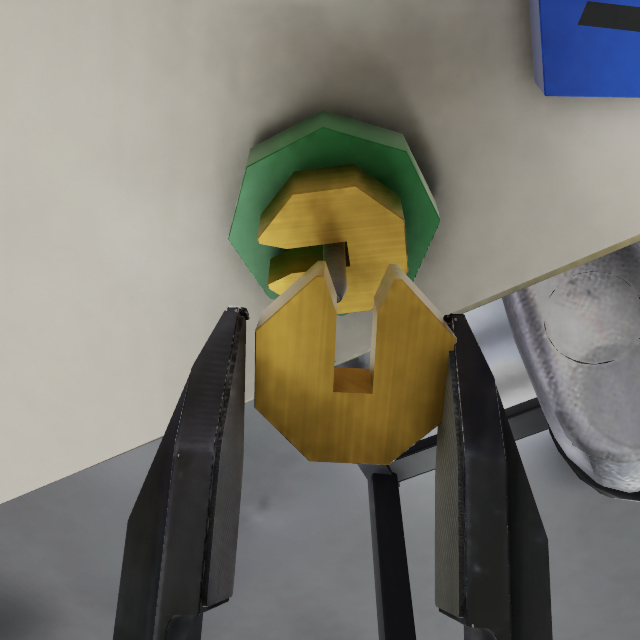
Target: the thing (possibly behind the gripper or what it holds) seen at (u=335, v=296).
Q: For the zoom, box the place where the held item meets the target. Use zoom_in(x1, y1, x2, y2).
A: zoom_in(240, 190, 560, 510)
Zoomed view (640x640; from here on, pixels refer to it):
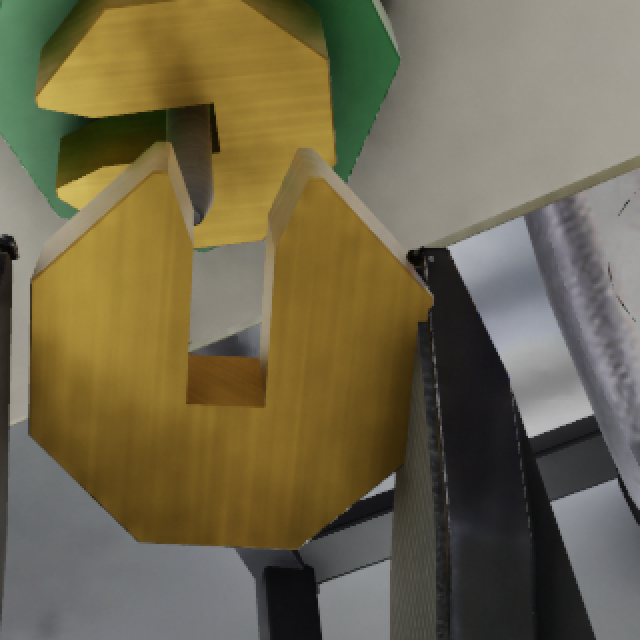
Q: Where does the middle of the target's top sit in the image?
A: (191,212)
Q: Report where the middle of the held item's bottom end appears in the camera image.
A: (224,322)
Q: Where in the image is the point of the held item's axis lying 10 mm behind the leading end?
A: (226,357)
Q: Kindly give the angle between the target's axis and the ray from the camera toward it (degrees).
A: 34.0
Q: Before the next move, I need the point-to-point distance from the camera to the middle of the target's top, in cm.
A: 16.1 cm
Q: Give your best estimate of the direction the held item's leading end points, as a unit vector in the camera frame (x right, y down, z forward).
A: [0.03, -0.28, 0.96]
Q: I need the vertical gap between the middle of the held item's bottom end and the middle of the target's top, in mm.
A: 23.5
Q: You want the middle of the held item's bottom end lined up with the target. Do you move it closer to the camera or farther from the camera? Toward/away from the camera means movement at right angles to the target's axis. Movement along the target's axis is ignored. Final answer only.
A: Farther
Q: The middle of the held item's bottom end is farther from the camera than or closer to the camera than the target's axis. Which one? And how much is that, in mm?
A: 2.5 mm closer
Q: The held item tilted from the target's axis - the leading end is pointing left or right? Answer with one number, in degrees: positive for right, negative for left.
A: +0.4
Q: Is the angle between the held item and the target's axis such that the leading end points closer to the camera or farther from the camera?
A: Farther
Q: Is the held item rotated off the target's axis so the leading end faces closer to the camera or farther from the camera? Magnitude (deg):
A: 19.4 degrees farther
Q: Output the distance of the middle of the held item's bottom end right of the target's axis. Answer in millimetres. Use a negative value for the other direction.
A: +3.1
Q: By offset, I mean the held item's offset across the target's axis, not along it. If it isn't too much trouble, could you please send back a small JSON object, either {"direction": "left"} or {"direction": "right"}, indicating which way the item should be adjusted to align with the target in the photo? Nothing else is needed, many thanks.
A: {"direction": "left"}
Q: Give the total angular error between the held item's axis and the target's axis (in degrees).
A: 19.4
